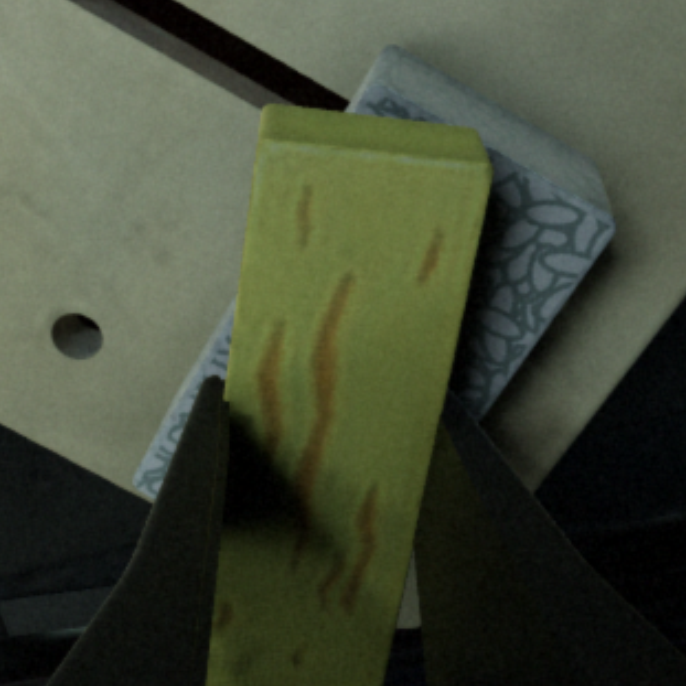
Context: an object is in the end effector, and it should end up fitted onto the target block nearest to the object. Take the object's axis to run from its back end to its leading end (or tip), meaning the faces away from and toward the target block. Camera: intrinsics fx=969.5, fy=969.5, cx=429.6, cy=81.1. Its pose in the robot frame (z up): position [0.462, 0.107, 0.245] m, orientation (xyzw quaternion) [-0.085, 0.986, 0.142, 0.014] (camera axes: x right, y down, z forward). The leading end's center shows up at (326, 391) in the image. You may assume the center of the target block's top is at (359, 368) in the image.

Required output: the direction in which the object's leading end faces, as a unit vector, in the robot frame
[0.18, -0.03, -0.98]

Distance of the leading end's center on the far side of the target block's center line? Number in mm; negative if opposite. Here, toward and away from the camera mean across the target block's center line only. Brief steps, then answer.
Leading end at (326, 391), target block at (359, 368)
Gap along the axis ≈ 6.8 mm
Pushed straight on, it lands at (334, 361)
Its miss has a component of 1.1 px toward the camera
Scale that way ≈ 6.57 px/mm
Offset = 1.1 / 6.57 = 0.2 mm
Answer: -0.2

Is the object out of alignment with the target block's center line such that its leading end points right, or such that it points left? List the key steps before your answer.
Leading end at (326, 391)
10 mm back along its center line: (327, 446)
If it were straight, that would be at (312, 442)
The difference has a component of 15.4 px right
At about 8.6 px/mm, that's 15.4 / 8.6 = 1.8 mm
Its back end leans asin(1.8 / 10) = 10° that way, so its leading end points left
Answer: left

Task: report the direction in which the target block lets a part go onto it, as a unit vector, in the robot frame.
[0.00, 0.00, -1.00]

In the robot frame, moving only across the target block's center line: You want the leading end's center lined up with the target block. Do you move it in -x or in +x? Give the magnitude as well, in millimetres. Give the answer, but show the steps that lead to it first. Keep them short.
Move right ≈ 3.5 mm, along [-1.00, 0.07, 0.00]
Move away from the camera ≈ 0.2 mm, along [0.07, 1.00, 0.00]
x: 3.5 × -1.0 + 0.2 × 0.07 = -3.5 mm
Answer: -x, 3.5 mm

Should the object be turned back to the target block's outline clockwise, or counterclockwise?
clockwise

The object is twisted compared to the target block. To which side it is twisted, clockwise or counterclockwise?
Counterclockwise

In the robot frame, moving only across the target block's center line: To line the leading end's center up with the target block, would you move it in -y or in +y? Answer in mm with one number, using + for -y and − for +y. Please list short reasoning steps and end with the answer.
Move right ≈ 3.5 mm, along [-1.00, 0.07, 0.00]
Move away from the camera ≈ 0.2 mm, along [0.07, 1.00, 0.00]
y: 3.5 × 0.07 + 0.2 × 1.0 = 0.4 mm
Answer: -0.4

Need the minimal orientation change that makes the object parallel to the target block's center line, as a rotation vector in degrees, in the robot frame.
[2, 10, 0]

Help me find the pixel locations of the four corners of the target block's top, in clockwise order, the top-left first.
(372, 89), (616, 229), (348, 604), (130, 492)

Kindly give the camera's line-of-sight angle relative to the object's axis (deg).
37°

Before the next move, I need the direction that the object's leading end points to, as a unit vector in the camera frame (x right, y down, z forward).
[-0.12, -0.33, 0.94]

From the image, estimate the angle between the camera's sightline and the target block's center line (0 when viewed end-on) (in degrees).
33°
